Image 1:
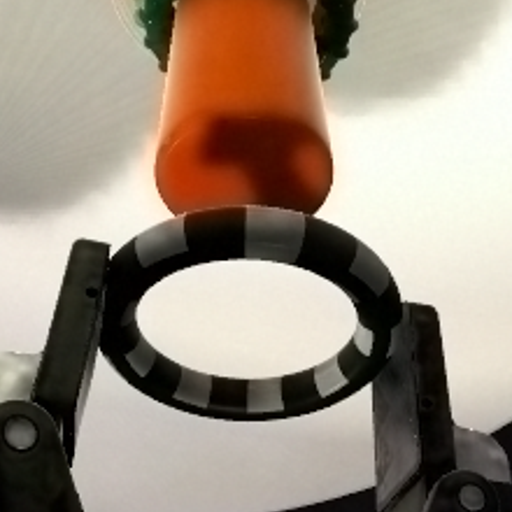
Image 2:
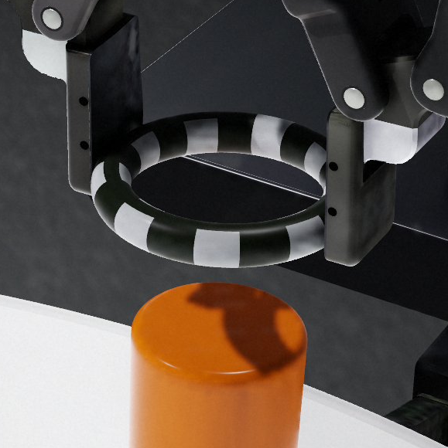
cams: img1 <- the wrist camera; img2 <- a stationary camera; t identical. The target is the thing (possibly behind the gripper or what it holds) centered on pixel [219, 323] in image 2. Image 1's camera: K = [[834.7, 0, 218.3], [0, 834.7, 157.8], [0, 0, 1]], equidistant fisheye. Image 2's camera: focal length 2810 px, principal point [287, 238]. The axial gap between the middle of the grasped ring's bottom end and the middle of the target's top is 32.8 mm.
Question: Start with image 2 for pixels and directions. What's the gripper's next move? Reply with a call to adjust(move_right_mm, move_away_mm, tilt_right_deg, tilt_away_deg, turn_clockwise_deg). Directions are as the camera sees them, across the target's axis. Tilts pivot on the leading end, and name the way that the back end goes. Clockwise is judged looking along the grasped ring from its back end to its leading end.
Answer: adjust(-0.1, 2.0, 1, -2, 0)
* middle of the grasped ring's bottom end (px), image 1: [246, 307]
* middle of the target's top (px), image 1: [243, 185]
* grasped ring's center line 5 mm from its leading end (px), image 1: [246, 327]
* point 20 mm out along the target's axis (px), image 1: [244, 252]
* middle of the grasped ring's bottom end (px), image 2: [226, 205]
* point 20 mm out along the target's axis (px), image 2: [223, 249]
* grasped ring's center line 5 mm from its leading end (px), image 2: [227, 186]
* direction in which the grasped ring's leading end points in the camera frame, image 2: [-0.04, 0.86, 0.50]
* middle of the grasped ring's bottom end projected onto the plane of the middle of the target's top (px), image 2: [219, 328]
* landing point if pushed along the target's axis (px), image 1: [246, 191]
